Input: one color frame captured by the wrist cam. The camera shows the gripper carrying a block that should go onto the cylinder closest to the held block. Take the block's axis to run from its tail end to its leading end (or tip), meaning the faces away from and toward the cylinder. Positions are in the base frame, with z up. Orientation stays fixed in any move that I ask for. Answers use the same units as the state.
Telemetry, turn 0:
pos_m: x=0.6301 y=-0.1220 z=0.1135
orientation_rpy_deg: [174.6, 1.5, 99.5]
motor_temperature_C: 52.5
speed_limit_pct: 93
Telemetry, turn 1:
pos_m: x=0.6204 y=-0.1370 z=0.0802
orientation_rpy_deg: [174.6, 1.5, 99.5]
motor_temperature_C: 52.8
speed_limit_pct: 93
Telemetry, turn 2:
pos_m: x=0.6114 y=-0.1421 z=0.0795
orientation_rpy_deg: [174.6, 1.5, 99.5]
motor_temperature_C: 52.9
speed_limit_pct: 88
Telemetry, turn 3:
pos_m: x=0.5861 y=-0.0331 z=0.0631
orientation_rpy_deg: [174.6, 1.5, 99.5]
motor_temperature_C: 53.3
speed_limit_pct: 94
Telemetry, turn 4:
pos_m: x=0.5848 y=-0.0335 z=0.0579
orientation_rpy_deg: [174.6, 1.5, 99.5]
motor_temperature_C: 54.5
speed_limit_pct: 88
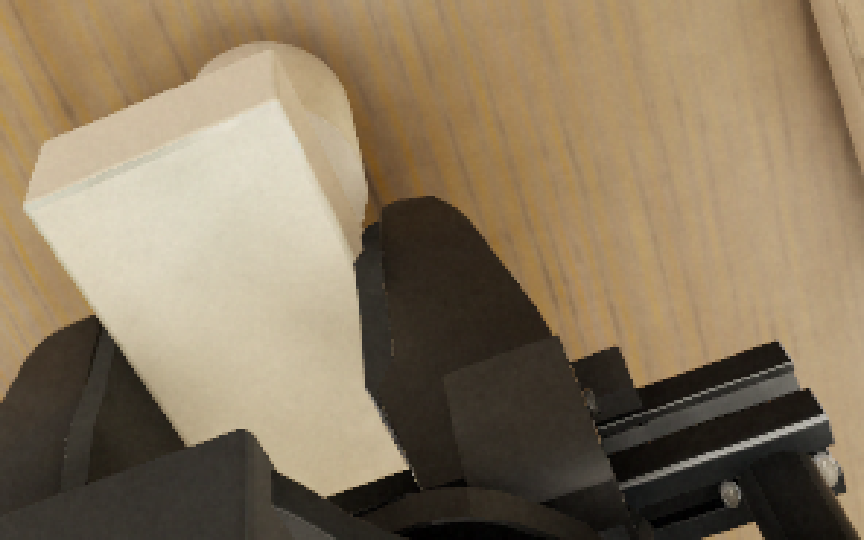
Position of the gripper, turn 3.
x=0.5861 y=-0.0331 z=0.0631
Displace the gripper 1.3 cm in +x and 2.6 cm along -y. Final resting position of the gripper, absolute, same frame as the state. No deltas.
x=0.5978 y=-0.0595 z=0.0579
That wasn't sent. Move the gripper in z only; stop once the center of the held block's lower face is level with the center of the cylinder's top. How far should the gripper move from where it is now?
x=0.0000 y=0.0000 z=-0.0238
